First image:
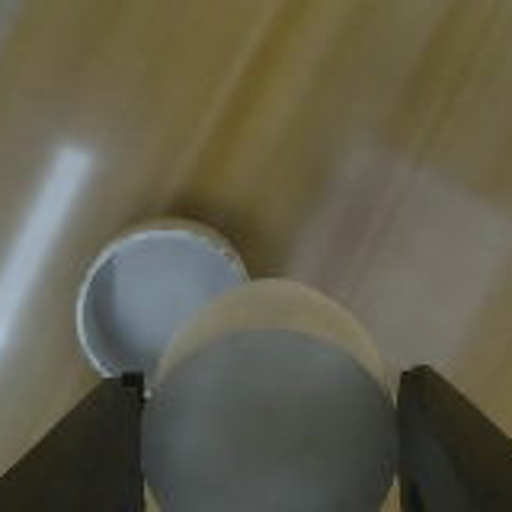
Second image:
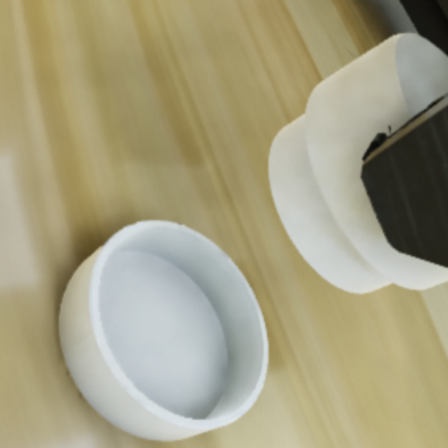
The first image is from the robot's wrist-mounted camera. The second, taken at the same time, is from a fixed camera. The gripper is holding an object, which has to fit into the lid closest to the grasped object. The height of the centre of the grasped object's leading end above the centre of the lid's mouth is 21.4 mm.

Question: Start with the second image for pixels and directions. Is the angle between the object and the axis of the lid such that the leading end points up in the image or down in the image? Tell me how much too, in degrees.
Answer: 3.2° up
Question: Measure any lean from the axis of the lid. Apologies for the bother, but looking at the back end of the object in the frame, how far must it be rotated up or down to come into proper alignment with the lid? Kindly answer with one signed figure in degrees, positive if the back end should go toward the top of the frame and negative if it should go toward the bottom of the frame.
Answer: +3.2°
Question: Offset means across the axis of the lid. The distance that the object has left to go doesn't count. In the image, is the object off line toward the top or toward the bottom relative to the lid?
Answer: Toward the top
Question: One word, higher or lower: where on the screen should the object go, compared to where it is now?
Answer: lower
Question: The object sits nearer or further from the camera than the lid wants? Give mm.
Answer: Further, 18.6 mm.
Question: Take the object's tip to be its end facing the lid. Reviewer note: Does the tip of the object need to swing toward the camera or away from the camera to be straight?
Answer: The tip needs to swing 3.7° toward the camera.
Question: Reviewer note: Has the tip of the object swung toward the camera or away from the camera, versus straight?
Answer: The tip has swung 3.7° away from the camera.
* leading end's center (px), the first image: x=271, y=364
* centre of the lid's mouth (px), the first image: x=164, y=315
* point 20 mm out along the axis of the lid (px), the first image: x=154, y=359
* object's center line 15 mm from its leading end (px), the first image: x=270, y=414
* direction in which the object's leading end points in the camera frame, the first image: [0.00, -0.13, 0.99]
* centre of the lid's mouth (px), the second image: x=188, y=319
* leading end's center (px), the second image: x=336, y=204
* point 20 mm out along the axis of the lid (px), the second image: x=282, y=265
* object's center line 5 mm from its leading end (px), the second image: x=361, y=191
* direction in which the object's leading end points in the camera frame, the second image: [-0.74, 0.34, 0.58]
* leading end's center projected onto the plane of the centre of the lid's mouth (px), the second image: x=243, y=261
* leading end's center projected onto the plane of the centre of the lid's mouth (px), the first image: x=263, y=316
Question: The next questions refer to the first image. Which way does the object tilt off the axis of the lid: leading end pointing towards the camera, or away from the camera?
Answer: towards
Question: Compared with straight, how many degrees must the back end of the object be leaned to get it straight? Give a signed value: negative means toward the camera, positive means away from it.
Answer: -2.5°
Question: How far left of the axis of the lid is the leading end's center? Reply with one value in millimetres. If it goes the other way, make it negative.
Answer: -18.9
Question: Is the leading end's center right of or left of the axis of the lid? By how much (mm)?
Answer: 18.9 mm right
